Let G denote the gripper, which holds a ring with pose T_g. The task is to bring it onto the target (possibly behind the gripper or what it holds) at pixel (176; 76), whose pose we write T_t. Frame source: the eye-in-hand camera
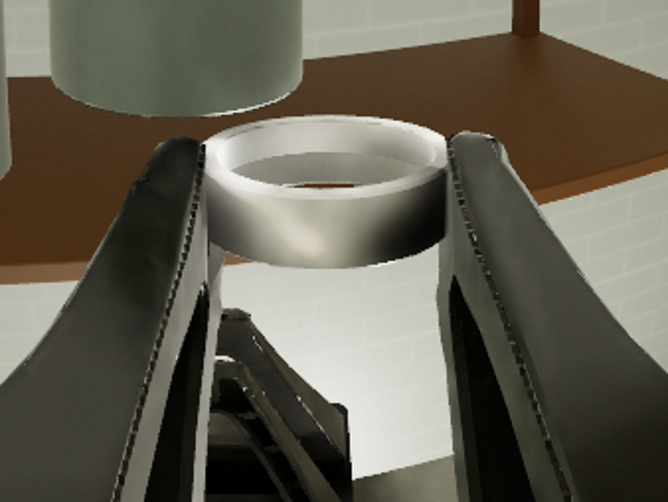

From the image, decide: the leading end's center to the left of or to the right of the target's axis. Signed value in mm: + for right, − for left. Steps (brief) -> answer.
Leading end at (325, 150), target at (176, 76)
Gap along the axis ≈ 6.8 mm
Pushed straight on, it lands at (326, 90)
Its miss has a component of 149.7 px right
Scale that way ≈ 9.9 px/mm
Offset = 149.7 / 9.9 = 15.1 mm
So: +15.1

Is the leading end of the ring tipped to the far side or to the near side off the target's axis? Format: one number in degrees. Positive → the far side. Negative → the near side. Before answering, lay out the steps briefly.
Leading end at (325, 150)
10 mm back along its center line: (326, 237)
If it were straight, that would be at (325, 234)
The difference has a component of 2.6 px to the near side
At about 4.23 px/mm, that's 2.6 / 4.23 = 0.6 mm
Its rear end leans asin(0.6 / 10) = 3° that way, so its leading end points to the far side
So: +3

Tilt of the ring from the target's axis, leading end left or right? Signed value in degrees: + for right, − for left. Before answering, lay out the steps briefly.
Leading end at (325, 150)
10 mm back along its center line: (326, 237)
If it were straight, that would be at (325, 234)
The difference has a component of 0.5 px right
At about 9.76 px/mm, that's 0.5 / 9.76 = 0.1 mm
Its rear end leans asin(0.1 / 10) = 1° that way, so its leading end points left
So: -1

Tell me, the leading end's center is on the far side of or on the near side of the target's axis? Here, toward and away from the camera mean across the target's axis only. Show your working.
Leading end at (325, 150), target at (176, 76)
Gap along the axis ≈ 6.8 mm
Pushed straight on, it lands at (326, 90)
Its miss has a component of 13.4 px to the near side
Scale that way ≈ 3.04 px/mm
Offset = 13.4 / 3.04 = 4.4 mm
So: near side

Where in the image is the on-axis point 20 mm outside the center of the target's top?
(181, 242)

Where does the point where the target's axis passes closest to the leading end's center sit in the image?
(177, 135)
